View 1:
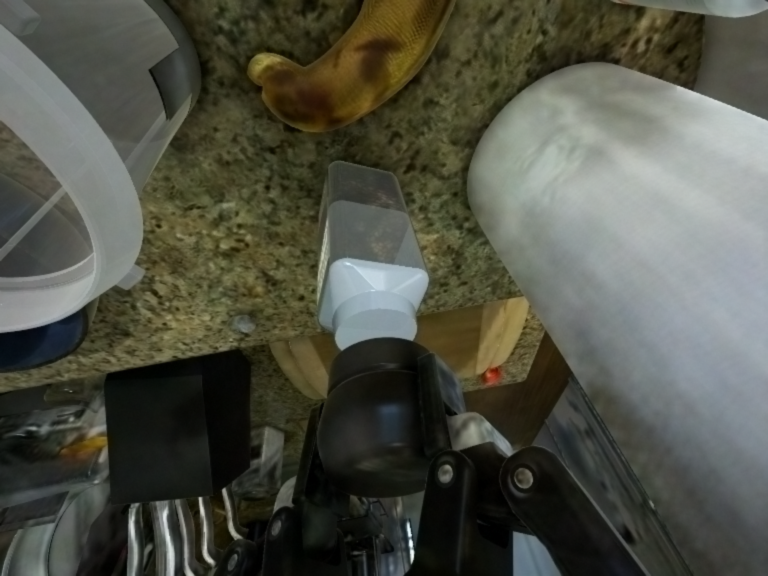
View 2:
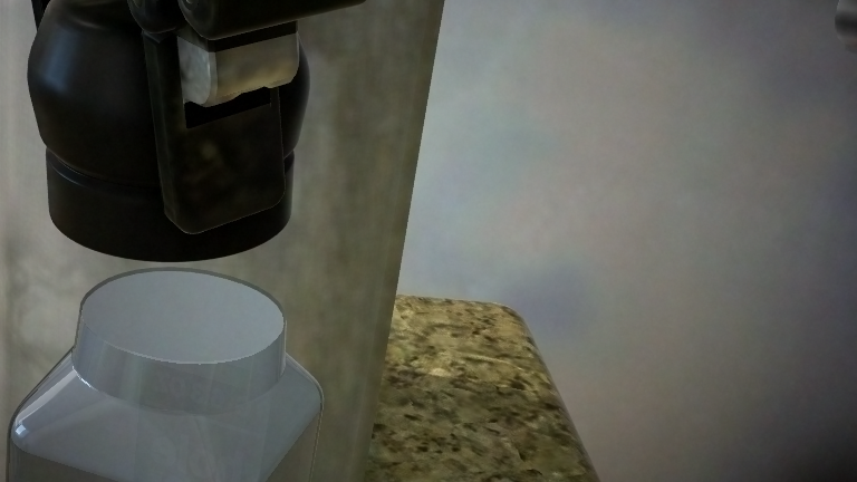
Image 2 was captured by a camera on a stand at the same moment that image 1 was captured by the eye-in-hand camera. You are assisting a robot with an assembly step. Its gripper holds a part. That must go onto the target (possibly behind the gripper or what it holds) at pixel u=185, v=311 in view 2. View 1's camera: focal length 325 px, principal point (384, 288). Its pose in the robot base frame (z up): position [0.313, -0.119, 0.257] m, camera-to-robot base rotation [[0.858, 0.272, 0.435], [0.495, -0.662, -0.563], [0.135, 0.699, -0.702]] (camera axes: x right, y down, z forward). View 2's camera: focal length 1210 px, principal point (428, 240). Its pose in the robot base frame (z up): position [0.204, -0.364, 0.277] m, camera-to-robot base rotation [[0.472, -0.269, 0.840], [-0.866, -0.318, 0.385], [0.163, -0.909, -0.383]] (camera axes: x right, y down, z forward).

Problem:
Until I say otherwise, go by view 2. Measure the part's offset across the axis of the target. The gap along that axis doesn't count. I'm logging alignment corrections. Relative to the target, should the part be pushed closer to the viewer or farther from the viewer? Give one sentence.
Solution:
It should be pushed closer to the viewer.

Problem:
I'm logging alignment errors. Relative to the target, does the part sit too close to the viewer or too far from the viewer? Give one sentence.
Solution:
It sits too far from the viewer.

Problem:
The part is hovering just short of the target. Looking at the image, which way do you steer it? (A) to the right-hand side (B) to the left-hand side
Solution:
A

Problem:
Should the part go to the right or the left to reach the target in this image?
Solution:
The right

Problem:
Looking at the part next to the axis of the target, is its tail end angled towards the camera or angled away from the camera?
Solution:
towards

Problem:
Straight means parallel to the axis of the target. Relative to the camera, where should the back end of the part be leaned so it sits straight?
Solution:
Away from the camera
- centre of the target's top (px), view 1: (376, 337)
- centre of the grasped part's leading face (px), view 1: (383, 371)
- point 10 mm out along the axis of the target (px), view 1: (379, 354)
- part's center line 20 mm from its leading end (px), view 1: (387, 414)
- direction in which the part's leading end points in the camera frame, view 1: [-0.07, -0.65, 0.75]
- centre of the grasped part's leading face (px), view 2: (172, 208)
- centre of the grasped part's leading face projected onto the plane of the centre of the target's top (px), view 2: (164, 307)
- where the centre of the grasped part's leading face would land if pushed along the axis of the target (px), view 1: (377, 331)
